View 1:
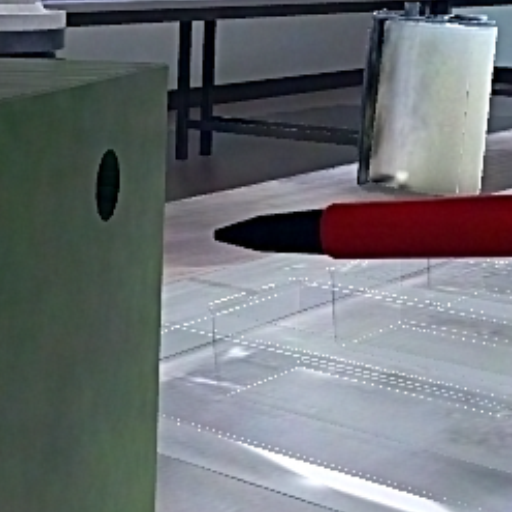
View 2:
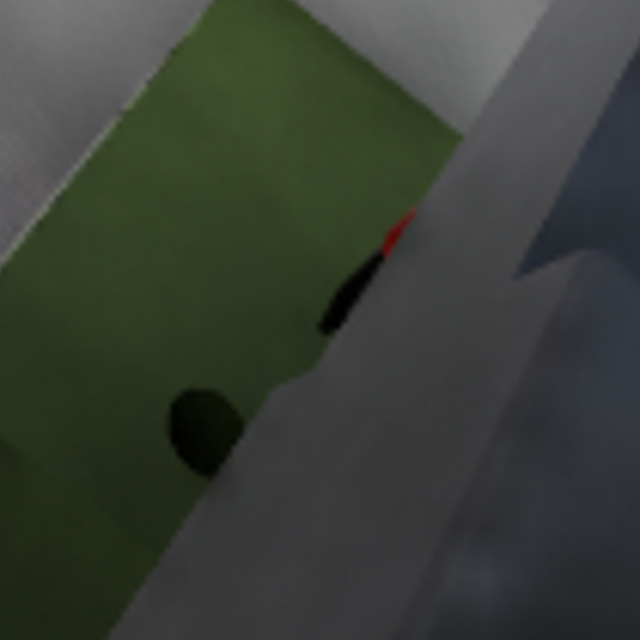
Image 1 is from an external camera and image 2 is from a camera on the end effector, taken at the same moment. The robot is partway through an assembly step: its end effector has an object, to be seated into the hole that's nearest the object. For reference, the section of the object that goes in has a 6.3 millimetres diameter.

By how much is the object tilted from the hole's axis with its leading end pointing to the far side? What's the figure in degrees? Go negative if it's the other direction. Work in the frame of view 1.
2.9

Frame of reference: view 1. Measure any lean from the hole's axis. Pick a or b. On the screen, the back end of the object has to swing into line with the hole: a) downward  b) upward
a

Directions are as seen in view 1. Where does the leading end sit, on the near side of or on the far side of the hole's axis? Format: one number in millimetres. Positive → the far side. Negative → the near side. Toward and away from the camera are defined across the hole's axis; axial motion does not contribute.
-1

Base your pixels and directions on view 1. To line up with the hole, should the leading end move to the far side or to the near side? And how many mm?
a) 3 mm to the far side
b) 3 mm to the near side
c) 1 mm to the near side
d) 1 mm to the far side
d
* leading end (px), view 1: (215, 235)
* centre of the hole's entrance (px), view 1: (108, 185)
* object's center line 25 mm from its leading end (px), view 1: (455, 227)
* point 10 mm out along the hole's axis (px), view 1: (193, 191)
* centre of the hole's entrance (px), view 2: (208, 432)
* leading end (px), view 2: (323, 327)
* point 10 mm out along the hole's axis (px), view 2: (272, 370)
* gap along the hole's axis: 13 mm
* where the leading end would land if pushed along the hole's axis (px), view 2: (240, 407)
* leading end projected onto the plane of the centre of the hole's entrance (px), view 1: (102, 225)

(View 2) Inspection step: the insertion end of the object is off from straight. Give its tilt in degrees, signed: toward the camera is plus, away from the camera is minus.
-6.1°

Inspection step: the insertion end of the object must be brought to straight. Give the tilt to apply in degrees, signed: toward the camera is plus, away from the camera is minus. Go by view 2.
6.1°

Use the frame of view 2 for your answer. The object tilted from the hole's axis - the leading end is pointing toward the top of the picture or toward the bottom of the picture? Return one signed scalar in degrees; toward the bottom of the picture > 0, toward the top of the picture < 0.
-3.7

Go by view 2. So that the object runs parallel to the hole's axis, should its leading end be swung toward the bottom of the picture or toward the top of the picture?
down
